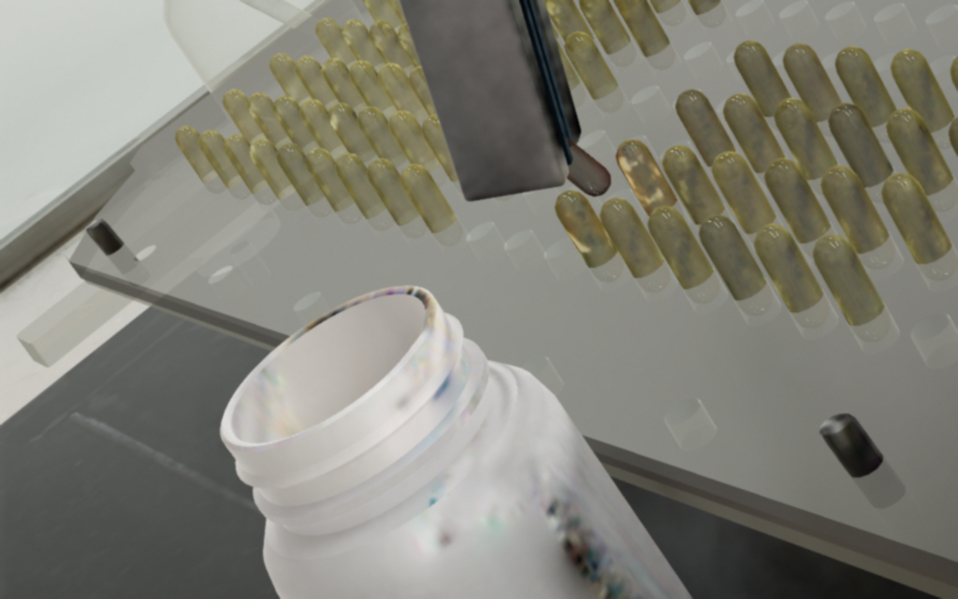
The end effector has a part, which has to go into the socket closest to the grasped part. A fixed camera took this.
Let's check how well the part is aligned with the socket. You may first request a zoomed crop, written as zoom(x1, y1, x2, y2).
zoom(550, 140, 650, 240)
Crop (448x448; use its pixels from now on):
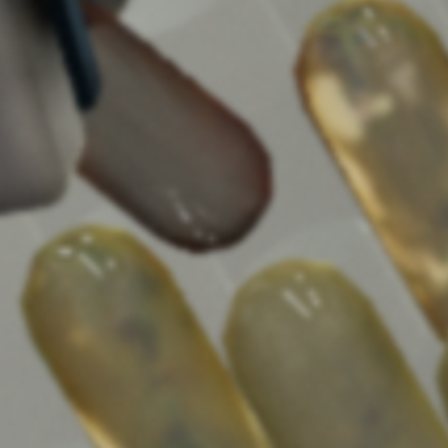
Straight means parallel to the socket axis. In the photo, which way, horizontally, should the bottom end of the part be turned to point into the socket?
Left
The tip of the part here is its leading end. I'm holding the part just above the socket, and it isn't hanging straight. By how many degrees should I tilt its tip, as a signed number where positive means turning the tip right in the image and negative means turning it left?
-20.0°
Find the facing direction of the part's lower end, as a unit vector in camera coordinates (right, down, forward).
[0.77, 0.60, 0.22]
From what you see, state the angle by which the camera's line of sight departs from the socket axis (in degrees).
67.8
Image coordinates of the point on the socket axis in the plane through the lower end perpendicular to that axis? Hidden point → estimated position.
(262, 196)
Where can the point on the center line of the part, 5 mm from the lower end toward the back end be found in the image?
(165, 151)
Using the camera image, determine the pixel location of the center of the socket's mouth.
(301, 263)
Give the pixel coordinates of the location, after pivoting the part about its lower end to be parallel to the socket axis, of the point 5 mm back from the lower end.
(199, 128)
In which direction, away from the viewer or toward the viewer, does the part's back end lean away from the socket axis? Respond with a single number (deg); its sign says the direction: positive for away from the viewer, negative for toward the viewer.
7.6
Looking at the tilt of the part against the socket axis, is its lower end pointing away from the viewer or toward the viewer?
toward
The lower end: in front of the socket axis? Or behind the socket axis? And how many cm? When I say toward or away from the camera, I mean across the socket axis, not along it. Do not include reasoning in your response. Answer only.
0.24 cm in front
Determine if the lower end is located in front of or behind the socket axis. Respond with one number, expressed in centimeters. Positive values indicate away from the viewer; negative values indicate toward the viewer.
-0.24
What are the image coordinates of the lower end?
(256, 225)
